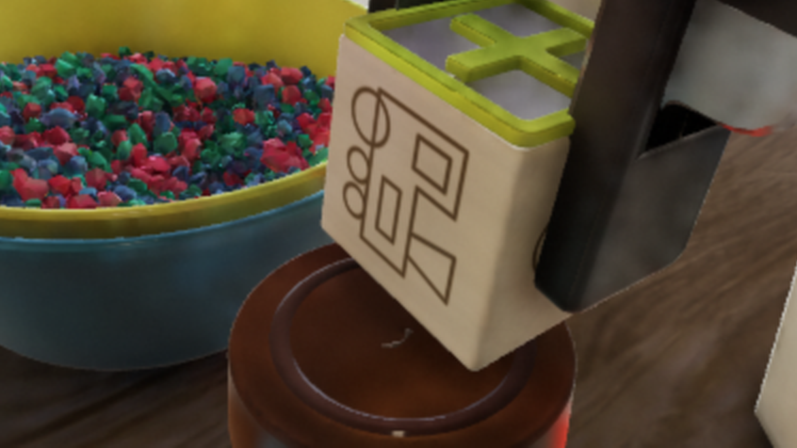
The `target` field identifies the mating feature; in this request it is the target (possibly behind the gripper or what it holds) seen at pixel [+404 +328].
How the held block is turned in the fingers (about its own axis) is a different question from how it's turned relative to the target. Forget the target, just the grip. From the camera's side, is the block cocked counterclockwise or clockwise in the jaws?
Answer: counterclockwise
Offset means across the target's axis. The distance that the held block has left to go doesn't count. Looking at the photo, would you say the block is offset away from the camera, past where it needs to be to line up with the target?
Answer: Yes
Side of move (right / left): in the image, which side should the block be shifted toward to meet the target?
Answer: Left
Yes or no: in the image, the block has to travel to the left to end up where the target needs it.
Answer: Yes
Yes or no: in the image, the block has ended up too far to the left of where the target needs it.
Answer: No
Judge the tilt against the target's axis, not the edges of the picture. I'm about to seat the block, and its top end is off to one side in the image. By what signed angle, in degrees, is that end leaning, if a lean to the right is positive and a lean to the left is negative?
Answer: 4°
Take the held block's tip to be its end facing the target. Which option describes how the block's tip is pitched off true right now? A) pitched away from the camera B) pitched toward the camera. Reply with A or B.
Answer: A
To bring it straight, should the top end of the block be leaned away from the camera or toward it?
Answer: Lean it 4 degrees away from the camera.
